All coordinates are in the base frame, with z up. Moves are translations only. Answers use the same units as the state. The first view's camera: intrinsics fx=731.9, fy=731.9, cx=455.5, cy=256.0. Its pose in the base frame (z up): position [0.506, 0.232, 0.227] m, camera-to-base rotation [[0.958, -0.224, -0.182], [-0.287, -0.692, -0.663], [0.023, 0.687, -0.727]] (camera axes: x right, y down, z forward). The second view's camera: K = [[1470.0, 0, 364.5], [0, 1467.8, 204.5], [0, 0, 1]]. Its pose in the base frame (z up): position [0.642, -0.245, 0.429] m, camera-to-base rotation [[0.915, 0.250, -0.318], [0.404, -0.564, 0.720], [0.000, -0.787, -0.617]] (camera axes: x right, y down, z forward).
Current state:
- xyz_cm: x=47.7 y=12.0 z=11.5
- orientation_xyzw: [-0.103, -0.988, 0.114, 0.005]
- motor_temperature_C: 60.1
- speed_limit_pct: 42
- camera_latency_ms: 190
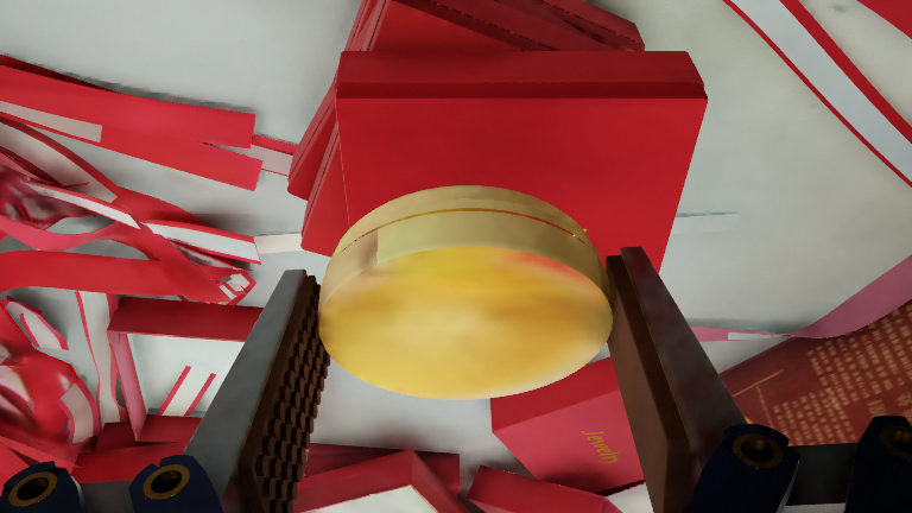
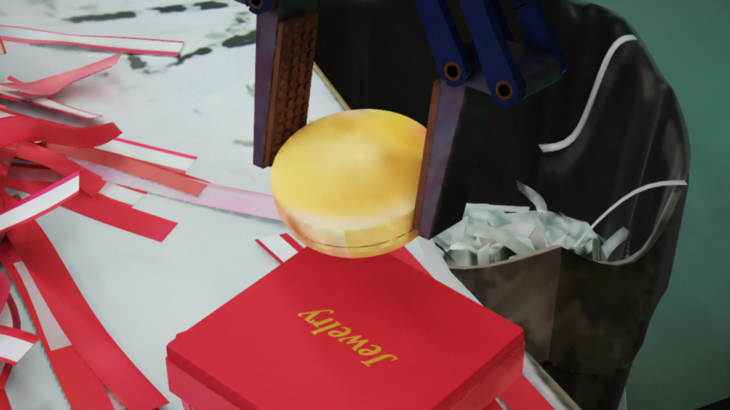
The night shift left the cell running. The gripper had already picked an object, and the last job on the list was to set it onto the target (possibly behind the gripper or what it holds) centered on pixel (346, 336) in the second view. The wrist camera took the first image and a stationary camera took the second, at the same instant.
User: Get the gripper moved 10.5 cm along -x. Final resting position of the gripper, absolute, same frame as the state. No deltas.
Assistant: x=37.2 y=12.0 z=11.5

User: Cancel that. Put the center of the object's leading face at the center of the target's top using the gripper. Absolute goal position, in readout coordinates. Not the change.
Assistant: x=48.4 y=9.2 z=7.7
